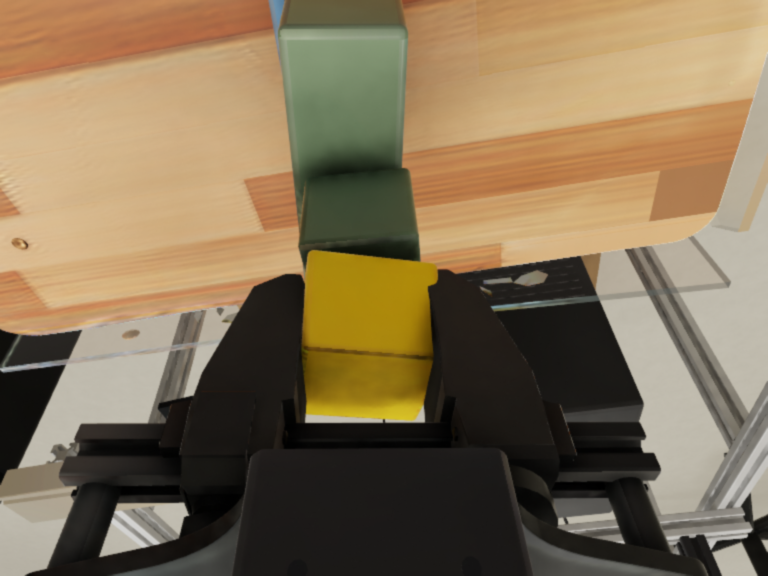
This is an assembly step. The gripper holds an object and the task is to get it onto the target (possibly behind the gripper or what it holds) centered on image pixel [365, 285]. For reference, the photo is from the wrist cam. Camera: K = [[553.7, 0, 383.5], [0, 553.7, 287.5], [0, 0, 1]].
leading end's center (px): [364, 294]
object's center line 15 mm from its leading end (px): [364, 345]
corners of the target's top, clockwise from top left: [296, 245], [419, 233], [425, 320], [319, 330]
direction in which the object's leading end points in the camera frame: [-0.03, -0.78, 0.63]
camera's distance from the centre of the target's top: 13.9 cm
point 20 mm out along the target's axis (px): [366, 348]
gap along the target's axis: 3 mm
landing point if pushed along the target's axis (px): [364, 285]
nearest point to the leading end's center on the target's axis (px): [365, 294]

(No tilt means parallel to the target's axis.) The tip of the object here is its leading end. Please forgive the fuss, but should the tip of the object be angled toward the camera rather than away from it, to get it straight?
No

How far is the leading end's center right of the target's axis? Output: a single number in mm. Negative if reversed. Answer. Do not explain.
0

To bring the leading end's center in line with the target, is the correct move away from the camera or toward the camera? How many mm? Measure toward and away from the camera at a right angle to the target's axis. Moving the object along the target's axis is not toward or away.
0 mm

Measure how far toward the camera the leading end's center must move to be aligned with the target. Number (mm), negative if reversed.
0

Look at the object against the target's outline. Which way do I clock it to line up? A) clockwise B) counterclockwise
B

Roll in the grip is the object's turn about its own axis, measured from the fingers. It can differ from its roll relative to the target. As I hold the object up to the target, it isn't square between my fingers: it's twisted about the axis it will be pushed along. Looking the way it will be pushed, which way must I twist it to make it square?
Counterclockwise

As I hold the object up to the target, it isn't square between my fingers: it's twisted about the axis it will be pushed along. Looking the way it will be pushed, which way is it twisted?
Clockwise

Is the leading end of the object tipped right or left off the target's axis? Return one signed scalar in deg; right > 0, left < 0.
0
